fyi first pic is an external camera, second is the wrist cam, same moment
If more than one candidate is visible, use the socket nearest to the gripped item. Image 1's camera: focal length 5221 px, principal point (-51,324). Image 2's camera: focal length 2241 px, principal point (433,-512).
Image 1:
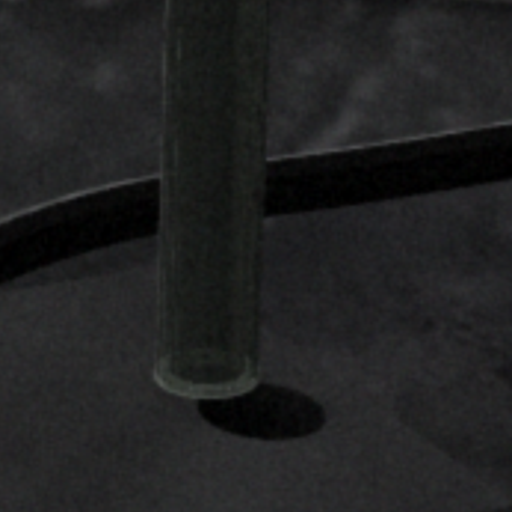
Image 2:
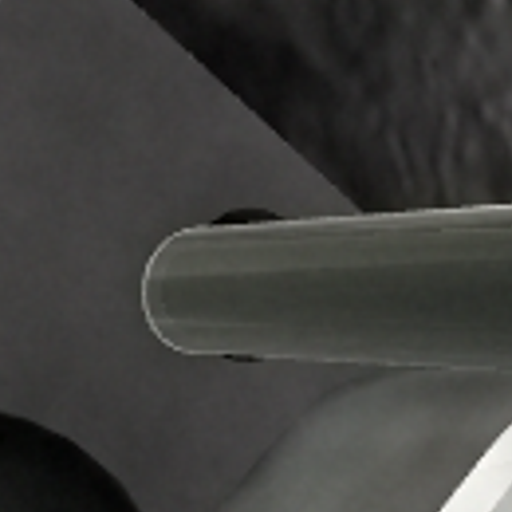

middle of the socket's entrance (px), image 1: (261,411)
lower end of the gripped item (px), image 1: (206,377)
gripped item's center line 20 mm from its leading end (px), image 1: (212,178)
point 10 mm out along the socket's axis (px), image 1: (272,313)
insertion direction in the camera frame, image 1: [-0.07, 0.91, 0.41]
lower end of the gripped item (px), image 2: (198,289)
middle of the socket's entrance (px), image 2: (249,284)
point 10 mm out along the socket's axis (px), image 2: (302,283)
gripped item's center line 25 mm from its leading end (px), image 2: (317,288)
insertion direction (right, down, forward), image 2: [-0.50, 0.29, 0.82]
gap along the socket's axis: 2.2 mm
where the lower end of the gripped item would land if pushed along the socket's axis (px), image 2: (187,289)
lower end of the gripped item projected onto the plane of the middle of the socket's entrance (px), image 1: (204,399)
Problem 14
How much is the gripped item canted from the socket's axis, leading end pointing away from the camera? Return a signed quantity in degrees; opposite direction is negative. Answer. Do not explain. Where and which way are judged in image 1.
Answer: -1
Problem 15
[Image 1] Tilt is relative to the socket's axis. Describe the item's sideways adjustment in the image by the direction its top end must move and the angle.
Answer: Right, 4°
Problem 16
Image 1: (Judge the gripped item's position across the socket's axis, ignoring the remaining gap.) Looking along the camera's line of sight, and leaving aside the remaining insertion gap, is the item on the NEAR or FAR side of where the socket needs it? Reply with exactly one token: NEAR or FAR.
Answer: FAR
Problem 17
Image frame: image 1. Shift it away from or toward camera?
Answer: Toward
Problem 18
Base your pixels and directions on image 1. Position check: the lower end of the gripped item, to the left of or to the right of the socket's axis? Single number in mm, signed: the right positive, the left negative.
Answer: -5.5
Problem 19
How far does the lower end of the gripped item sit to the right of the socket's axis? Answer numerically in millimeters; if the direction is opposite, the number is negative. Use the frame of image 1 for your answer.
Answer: -5.5
